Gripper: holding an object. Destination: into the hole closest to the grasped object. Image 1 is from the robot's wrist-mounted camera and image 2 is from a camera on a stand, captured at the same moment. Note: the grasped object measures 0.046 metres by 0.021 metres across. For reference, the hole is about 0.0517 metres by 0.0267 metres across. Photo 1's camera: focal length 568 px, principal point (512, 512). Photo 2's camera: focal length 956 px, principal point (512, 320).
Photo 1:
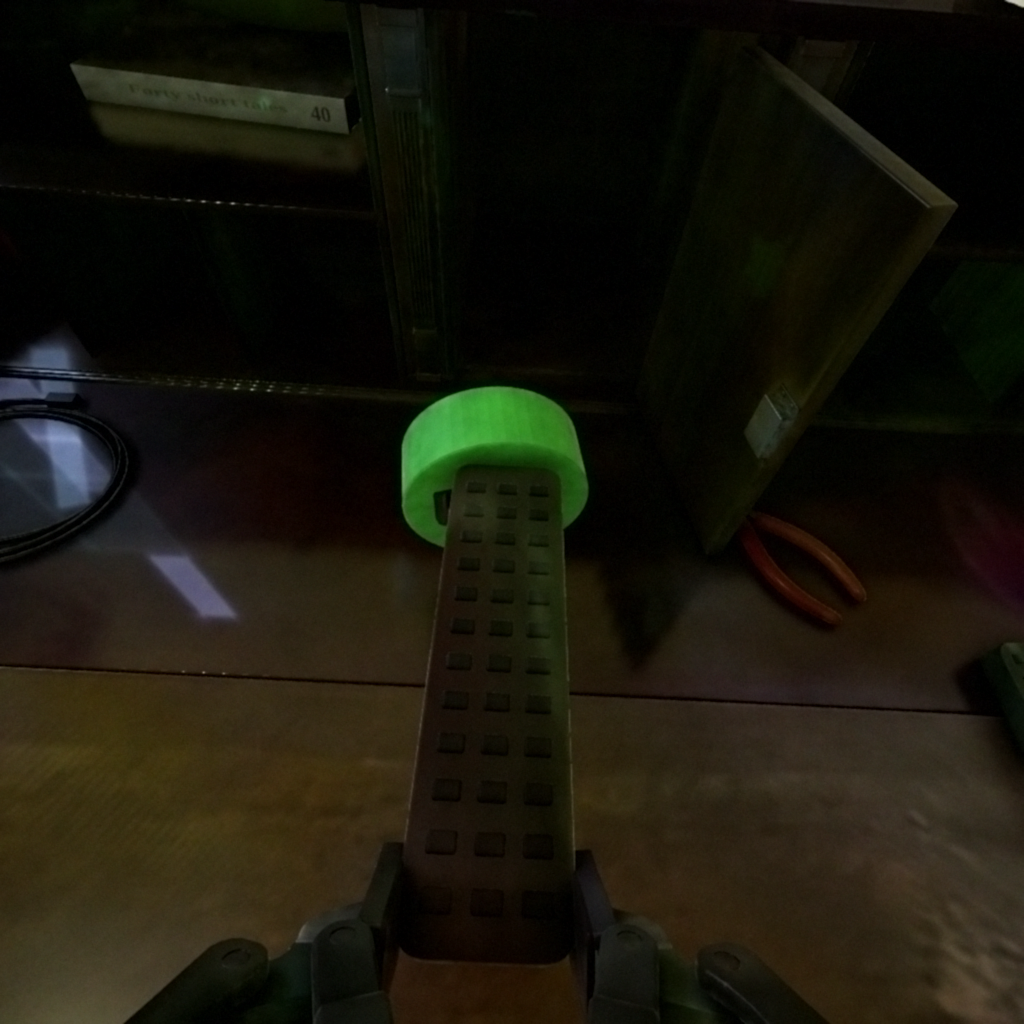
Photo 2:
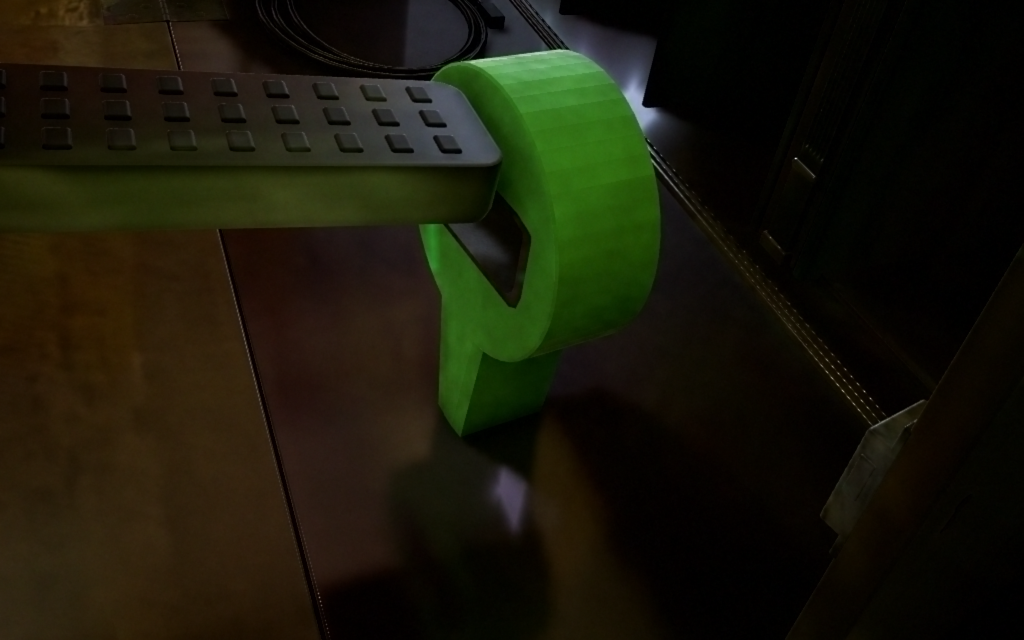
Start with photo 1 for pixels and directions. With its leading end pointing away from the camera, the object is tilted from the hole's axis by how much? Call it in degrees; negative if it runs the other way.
7
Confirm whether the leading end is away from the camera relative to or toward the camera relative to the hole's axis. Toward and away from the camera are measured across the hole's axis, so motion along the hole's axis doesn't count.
toward
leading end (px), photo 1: (507, 479)
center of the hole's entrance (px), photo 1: (496, 505)
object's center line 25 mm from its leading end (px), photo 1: (505, 522)
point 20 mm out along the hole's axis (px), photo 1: (501, 539)
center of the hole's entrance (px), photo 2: (475, 216)
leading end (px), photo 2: (476, 150)
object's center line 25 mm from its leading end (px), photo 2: (390, 149)
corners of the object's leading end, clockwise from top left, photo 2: (461, 86), (508, 159), (493, 218), (449, 142)
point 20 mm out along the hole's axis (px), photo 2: (415, 229)
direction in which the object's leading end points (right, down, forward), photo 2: [0.91, -0.06, 0.41]
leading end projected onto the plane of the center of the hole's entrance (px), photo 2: (491, 147)
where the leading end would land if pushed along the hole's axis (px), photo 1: (506, 471)
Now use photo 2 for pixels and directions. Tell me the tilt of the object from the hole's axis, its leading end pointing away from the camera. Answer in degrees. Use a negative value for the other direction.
-4
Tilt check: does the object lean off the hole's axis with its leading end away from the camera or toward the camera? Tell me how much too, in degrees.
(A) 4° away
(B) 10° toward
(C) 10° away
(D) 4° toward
D
